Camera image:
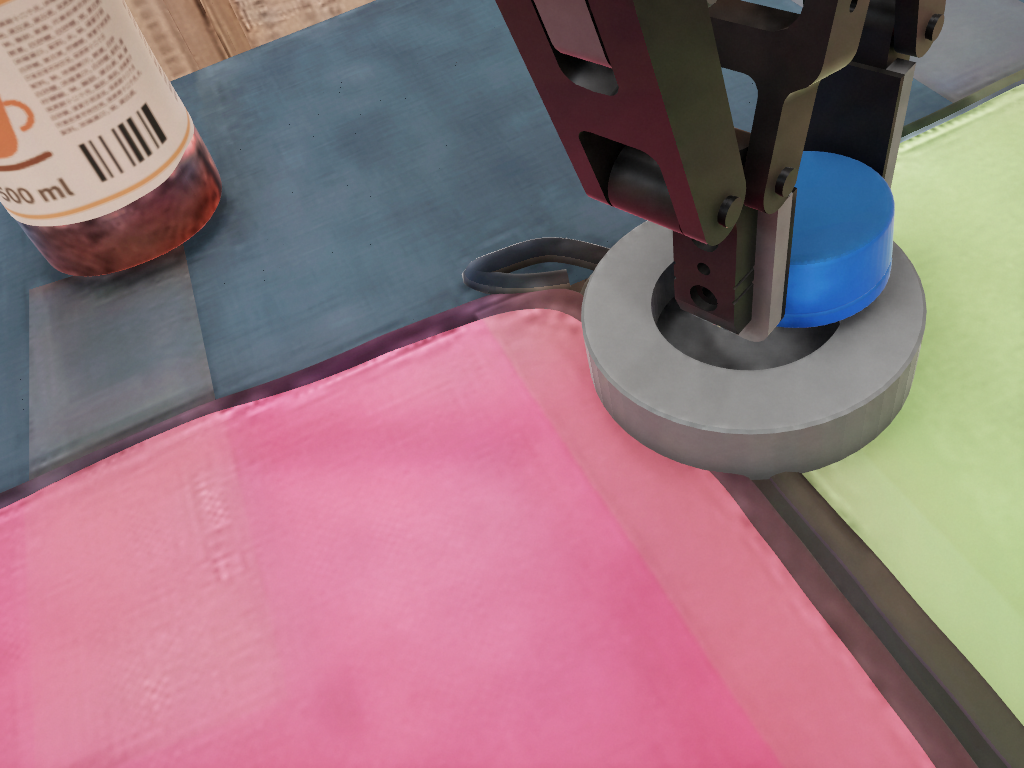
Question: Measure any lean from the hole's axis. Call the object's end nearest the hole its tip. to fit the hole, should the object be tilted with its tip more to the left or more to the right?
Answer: left
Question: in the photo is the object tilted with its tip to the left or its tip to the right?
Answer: right
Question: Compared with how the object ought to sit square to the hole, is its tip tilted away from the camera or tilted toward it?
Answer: Toward it
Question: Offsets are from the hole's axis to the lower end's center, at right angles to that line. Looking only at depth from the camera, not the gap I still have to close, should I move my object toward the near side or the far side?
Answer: Toward the near side.
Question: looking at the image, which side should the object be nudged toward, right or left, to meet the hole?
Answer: left
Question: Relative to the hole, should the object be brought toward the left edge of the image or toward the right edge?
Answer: It should be brought toward the left edge.
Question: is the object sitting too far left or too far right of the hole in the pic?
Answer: too far right
